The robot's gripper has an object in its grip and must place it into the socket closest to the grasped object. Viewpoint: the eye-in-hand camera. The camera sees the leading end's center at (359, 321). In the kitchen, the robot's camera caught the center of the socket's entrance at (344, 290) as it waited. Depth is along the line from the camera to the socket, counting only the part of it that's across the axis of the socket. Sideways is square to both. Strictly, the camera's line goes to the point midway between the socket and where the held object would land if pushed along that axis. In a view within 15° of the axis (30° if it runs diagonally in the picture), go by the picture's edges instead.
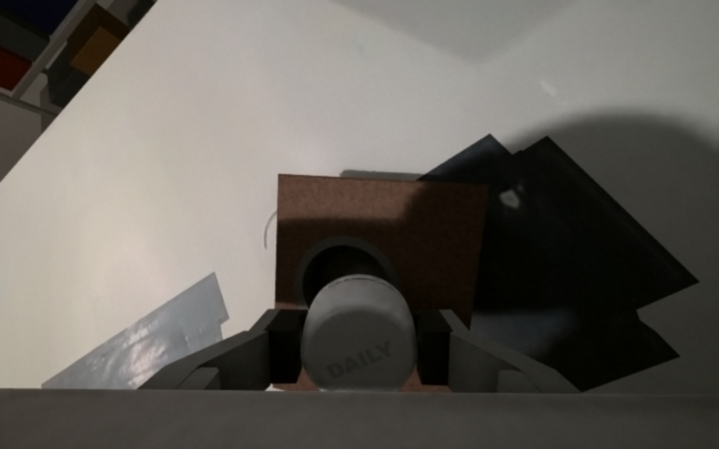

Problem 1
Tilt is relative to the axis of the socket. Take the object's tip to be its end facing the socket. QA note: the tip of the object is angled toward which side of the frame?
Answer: Left
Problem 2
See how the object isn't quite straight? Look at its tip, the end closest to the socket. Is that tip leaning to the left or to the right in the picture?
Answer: Left
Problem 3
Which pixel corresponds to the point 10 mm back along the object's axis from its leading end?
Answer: (359, 338)
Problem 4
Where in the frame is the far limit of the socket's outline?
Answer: (326, 326)
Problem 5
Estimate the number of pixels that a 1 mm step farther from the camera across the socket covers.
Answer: 1.9
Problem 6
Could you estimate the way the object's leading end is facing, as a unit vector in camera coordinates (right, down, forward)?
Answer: [0.01, -0.19, 0.98]
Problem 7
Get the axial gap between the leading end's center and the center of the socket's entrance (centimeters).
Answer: 2.2
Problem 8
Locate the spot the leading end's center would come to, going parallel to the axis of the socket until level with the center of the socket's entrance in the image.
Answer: (367, 298)
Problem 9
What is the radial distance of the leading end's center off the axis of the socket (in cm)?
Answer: 1.2
